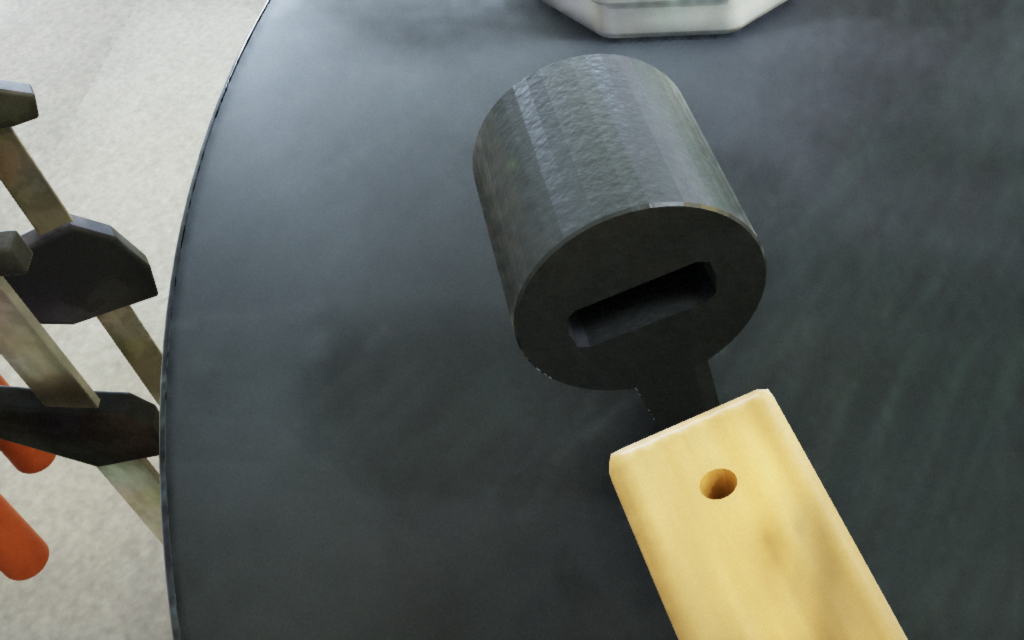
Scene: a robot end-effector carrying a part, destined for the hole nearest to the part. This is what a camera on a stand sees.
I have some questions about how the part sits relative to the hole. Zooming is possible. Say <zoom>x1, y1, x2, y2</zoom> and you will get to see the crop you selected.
<zoom>360, 110, 890, 640</zoom>
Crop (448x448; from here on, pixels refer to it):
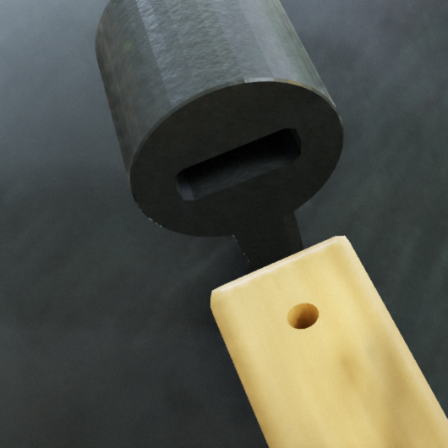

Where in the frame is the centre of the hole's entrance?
(238, 165)

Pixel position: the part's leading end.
(276, 271)

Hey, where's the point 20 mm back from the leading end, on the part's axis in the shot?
(323, 365)

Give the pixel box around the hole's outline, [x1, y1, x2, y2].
[169, 123, 306, 205]

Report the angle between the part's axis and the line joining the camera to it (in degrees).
56.1 deg

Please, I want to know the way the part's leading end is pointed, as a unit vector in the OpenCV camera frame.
[-0.26, -0.68, 0.69]

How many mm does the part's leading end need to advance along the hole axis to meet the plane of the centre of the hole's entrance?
34.0 mm

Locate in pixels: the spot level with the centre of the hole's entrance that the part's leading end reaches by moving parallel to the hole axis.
(226, 140)

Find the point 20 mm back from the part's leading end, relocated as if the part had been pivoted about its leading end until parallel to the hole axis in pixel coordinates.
(314, 368)

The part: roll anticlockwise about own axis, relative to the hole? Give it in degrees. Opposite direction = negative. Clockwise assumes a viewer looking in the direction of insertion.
-1.8

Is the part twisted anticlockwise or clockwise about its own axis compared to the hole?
Clockwise

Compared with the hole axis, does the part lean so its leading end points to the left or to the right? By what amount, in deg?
Left, 4.5 deg

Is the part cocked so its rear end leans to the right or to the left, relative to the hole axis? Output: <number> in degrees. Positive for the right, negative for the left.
4.5

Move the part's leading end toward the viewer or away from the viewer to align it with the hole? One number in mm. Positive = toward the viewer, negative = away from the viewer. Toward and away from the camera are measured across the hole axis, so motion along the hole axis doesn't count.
-8.6

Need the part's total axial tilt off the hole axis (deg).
4.5 deg
